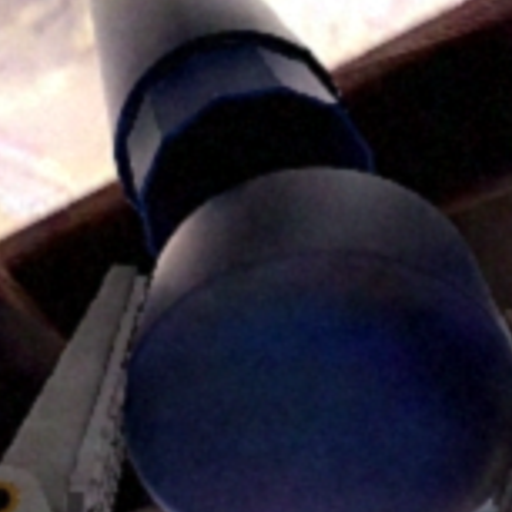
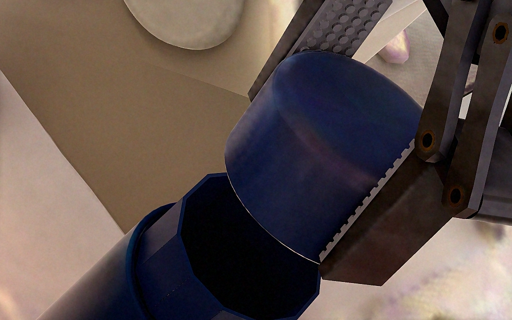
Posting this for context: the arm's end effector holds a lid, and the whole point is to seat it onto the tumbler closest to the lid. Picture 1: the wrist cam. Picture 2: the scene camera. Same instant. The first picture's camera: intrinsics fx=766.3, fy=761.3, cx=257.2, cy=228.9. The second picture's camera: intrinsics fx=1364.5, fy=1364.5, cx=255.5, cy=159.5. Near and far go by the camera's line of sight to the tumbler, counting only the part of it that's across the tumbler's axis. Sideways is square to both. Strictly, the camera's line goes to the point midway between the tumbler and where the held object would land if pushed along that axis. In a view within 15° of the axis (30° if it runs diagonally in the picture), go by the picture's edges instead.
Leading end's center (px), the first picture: (314, 318)
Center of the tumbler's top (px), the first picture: (260, 201)
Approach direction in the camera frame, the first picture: [-0.23, -0.51, 0.83]
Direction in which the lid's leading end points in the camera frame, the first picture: [0.03, -0.46, 0.89]
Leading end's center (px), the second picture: (312, 193)
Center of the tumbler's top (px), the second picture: (252, 246)
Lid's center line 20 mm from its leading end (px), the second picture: (345, 151)
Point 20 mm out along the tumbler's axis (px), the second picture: (282, 221)
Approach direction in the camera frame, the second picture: [-0.52, 0.46, 0.72]
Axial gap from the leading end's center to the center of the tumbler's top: 43.1 mm
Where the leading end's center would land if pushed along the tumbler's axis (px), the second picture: (244, 248)
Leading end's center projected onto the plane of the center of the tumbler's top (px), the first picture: (264, 212)
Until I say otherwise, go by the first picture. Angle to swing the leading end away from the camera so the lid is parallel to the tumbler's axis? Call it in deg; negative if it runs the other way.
-9
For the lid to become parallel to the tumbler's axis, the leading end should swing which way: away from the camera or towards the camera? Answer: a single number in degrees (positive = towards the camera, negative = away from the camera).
9
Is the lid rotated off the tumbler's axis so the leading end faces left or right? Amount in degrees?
12° right
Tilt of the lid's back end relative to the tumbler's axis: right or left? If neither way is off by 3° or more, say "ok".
Left
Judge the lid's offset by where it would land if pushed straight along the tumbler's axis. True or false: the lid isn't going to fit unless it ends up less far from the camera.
True
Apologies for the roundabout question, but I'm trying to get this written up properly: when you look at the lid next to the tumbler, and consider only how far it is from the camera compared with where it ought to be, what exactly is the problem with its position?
It's too far from the camera
